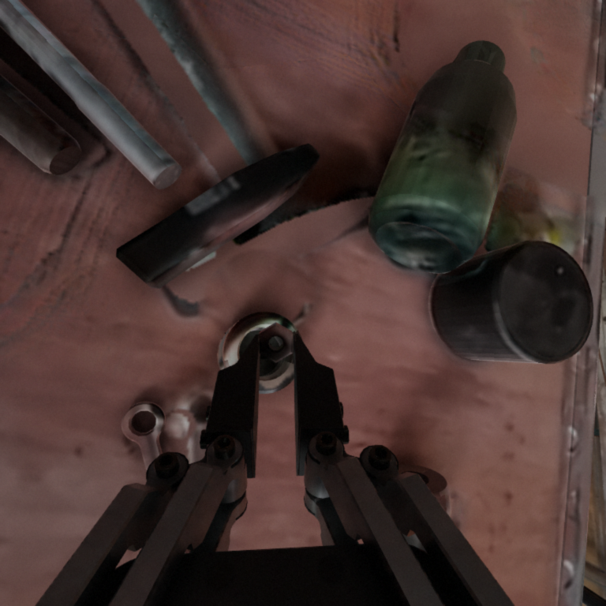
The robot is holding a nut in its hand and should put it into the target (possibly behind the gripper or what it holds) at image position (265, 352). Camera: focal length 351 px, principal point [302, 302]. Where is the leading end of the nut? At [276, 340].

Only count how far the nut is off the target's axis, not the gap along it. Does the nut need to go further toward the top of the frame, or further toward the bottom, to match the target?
Further toward the bottom

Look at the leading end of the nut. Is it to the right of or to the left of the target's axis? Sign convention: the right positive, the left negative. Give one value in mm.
+2.3

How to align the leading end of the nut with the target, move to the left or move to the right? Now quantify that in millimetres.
left, 2.3 mm

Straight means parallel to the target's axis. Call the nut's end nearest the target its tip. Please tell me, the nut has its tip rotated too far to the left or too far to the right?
Too far to the right.

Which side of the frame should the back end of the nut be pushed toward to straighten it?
Right

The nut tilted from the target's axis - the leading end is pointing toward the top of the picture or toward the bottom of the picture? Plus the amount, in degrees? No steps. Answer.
up, 9°
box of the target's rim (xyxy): [238, 324, 292, 380]
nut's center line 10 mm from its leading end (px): [275, 343]
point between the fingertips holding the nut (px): [276, 333]
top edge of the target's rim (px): [266, 324]
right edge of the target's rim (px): [292, 352]
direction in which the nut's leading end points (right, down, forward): [-0.07, -0.03, 1.00]
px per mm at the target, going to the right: 2.1
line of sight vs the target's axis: 11°

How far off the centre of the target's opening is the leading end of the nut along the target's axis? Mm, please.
Unclear when looking along the axis: roughly 5 to 22 mm. A look from the side would settle it.
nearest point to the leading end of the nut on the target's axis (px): [270, 352]
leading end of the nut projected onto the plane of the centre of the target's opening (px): [270, 340]
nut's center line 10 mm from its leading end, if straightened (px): [281, 339]
